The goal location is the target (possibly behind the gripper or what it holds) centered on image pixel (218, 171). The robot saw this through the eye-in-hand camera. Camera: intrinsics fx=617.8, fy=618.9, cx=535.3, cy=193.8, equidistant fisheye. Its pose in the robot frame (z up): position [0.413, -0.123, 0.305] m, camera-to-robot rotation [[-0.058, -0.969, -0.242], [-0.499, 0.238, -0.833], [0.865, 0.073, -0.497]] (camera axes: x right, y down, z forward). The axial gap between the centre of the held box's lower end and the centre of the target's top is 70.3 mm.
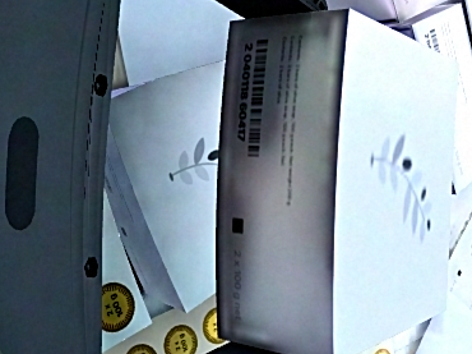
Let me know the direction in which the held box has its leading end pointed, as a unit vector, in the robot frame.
[0.05, 0.27, -0.96]

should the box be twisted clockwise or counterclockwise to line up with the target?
counterclockwise

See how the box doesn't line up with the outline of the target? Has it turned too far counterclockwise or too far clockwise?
clockwise

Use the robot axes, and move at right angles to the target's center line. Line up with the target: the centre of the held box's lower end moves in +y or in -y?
-y

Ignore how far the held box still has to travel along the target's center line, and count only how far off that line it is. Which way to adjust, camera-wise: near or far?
Far.

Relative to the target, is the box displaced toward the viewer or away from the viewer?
Toward the viewer

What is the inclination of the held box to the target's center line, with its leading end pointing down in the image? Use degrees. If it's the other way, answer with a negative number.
1.5

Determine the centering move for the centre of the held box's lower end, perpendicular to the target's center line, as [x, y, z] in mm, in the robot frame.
[-1.5, -7.1, 0.0]

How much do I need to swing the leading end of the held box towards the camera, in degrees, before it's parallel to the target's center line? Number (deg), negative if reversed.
-15.7

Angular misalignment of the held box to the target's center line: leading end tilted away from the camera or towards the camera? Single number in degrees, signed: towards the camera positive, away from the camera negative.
15.7

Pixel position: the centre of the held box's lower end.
[295, 180]

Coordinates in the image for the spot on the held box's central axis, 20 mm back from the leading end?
[339, 183]

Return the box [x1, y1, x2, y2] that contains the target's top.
[101, 38, 314, 314]

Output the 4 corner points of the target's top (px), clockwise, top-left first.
[101, 101], [259, 38], [314, 225], [186, 314]

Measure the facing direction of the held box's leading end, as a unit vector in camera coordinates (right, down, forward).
[-0.97, -0.06, 0.24]

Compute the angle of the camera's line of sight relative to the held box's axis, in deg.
53.6

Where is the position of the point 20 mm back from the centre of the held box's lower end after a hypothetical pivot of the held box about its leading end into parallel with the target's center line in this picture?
[329, 184]

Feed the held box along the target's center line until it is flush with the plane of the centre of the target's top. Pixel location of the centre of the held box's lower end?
[205, 172]
